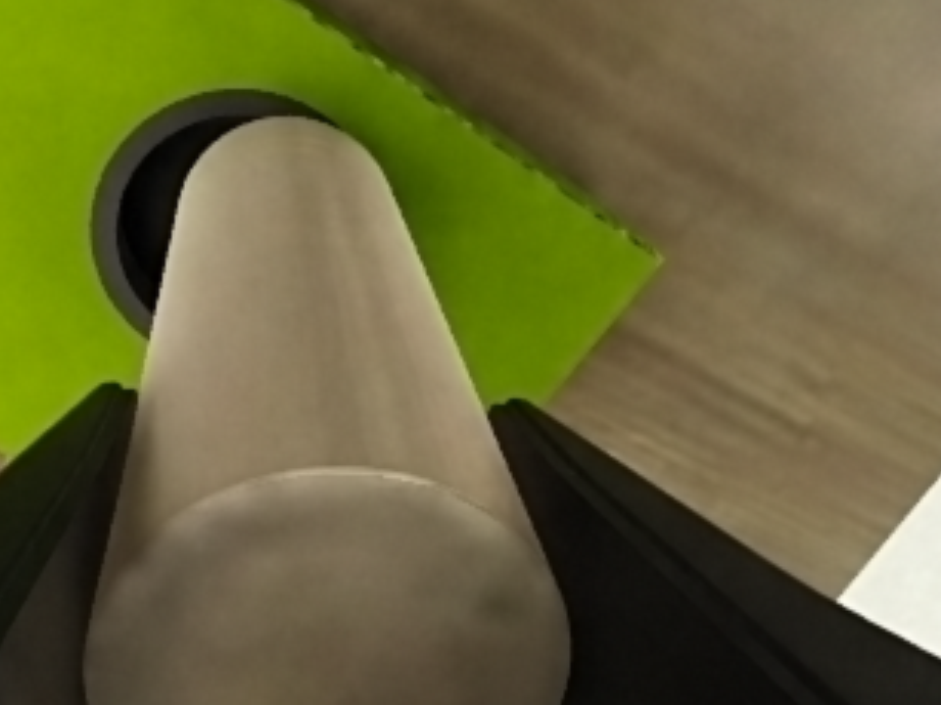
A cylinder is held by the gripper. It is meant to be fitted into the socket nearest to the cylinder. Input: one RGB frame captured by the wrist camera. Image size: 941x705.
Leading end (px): (286, 224)
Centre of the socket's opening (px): (239, 237)
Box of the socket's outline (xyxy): [116, 115, 358, 347]
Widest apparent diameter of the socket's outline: 244 px
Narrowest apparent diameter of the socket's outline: 230 px
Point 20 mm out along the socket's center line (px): (247, 291)
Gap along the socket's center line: 4.4 mm
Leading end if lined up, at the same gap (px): (241, 247)
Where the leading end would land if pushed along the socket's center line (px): (283, 214)
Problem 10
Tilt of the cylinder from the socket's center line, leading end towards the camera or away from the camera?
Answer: Away
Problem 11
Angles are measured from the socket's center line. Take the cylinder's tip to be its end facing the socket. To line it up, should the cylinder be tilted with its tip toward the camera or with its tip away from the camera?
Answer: Tilt it 2° with its tip toward the camera.
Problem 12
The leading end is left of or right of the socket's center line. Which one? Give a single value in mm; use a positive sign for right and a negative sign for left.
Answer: +6.6
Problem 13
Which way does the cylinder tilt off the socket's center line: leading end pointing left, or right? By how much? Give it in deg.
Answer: Right, 3 deg
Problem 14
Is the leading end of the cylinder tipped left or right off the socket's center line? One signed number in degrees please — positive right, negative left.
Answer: +3
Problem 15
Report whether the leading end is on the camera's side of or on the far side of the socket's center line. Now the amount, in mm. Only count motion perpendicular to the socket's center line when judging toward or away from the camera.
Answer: Camera's side, 2.0 mm
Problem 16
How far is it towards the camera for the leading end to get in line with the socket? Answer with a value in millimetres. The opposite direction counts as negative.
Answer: -2.0
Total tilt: 3 deg
